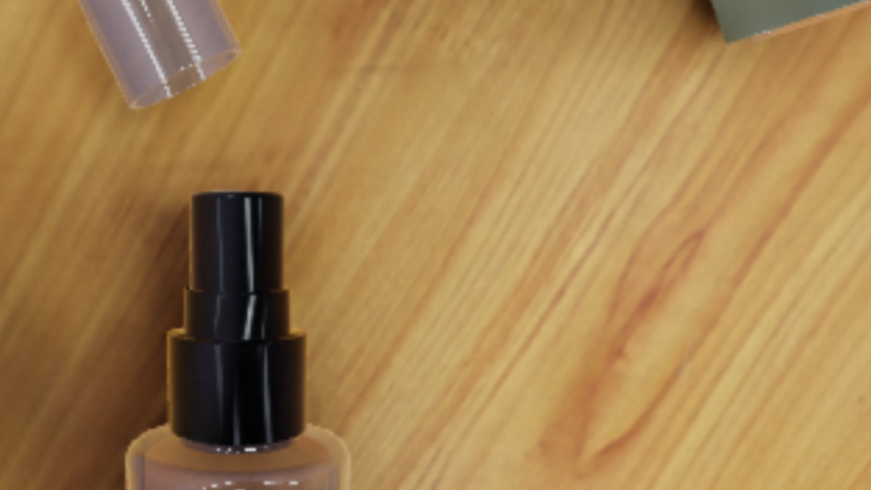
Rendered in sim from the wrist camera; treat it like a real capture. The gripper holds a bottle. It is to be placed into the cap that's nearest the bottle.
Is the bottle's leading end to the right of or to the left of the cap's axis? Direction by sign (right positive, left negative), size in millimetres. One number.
-0.4
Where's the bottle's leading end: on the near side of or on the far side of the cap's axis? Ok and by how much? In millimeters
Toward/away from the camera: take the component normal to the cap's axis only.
Can't tell exactly from this view: somewhere between 15.0 mm to the near side and 3.0 mm to the near side. I'd look again from closer, or from another side.
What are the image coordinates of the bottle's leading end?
(237, 192)
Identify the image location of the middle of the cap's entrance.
(185, 80)
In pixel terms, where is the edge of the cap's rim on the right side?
(236, 53)
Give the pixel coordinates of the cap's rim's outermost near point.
(181, 71)
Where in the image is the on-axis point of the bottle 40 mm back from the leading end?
(238, 441)
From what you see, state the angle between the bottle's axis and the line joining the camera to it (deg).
88.9°
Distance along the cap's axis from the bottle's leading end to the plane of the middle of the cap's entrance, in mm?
18.7 mm
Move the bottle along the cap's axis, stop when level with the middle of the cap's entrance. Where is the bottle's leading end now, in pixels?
(181, 76)
